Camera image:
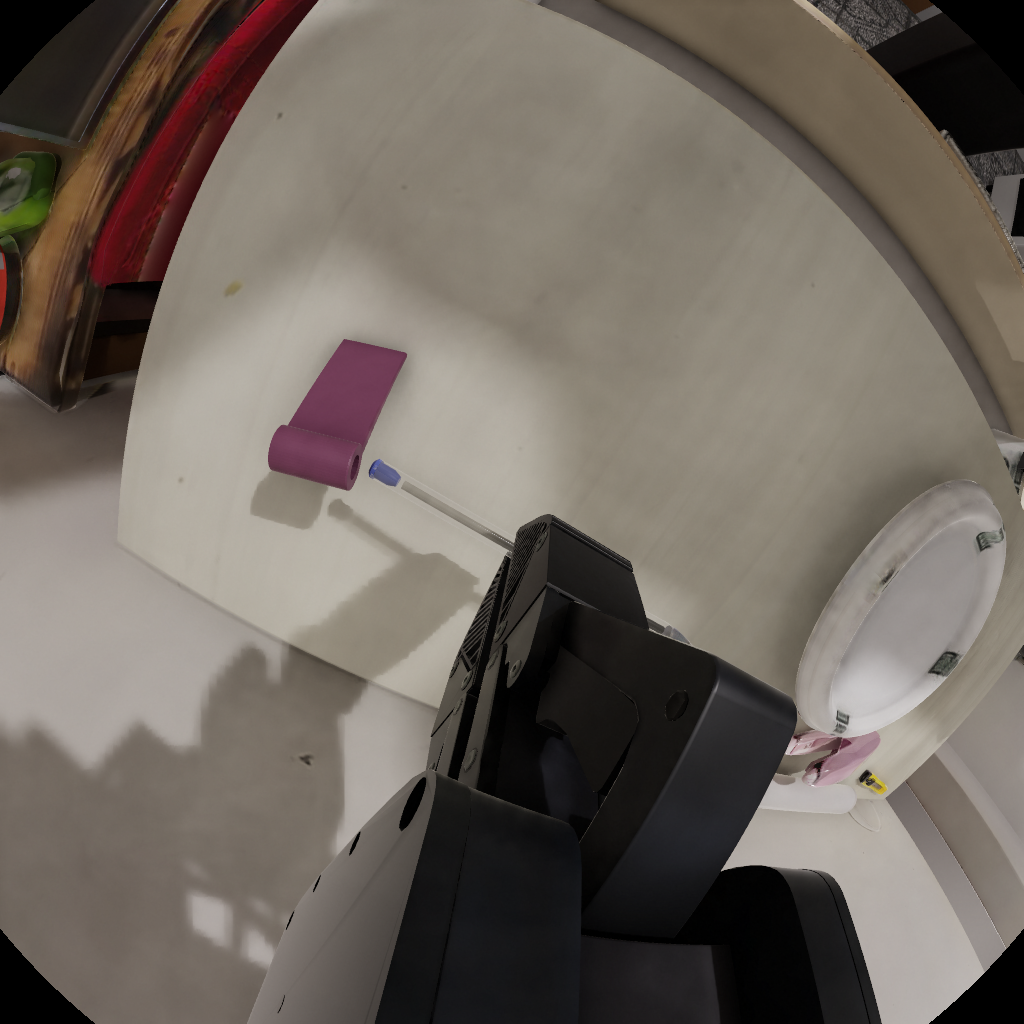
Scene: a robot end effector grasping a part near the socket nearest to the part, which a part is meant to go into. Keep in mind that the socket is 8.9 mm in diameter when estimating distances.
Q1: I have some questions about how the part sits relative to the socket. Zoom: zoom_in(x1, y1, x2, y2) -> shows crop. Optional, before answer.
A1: zoom_in(330, 430, 460, 560)
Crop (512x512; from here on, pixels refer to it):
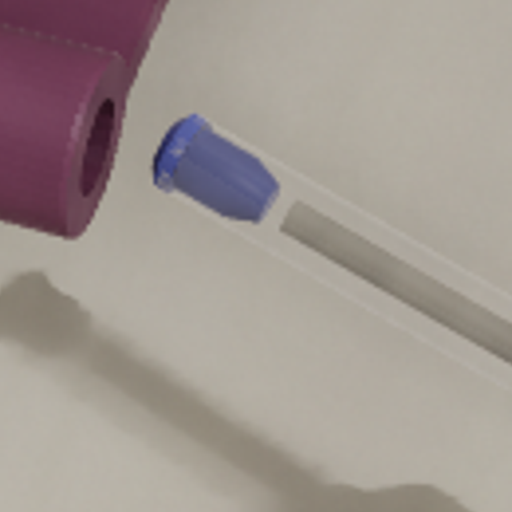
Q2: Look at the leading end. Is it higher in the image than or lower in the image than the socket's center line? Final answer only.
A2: higher
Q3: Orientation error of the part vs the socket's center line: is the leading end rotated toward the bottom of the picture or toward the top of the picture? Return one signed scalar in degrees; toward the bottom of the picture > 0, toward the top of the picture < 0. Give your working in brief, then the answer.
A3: Leading end at (166, 144)
30 mm back along its center line: (451, 309)
If it were straight, that would be at (485, 227)
The difference has a component of 88.6 px toward the bottom of the picture
At about 11.19 px/mm, that's 88.6 / 11.19 = 7.9 mm
Its tail end leans asin(7.9 / 30) = 15° that way, so its leading end points toward the top of the picture
Answer: -15
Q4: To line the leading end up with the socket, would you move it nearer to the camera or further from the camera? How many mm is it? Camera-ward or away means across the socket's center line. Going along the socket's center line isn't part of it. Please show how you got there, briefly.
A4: Leading end at (166, 144), socket at (97, 147)
Gap along the axis ≈ 4.6 mm
Pushed straight in, it lands at (119, 132)
Its miss has a component of 17.5 px further from the camera
Scale that way ≈ 2.43 px/mm
Offset = 17.5 / 2.43 = 7.2 mm
Answer: 7.2 mm nearer
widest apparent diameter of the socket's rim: 103 px
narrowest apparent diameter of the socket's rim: 23 px
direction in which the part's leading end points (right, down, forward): [-0.86, -0.50, -0.10]
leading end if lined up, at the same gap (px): (146, 160)
